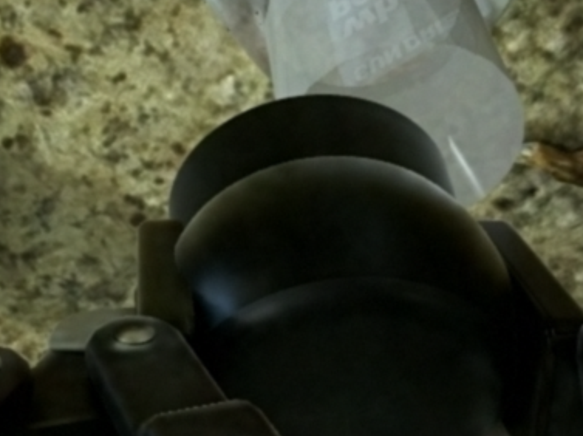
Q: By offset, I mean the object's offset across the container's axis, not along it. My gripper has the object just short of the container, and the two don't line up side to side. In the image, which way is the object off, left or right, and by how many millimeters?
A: Left, 18.0 mm
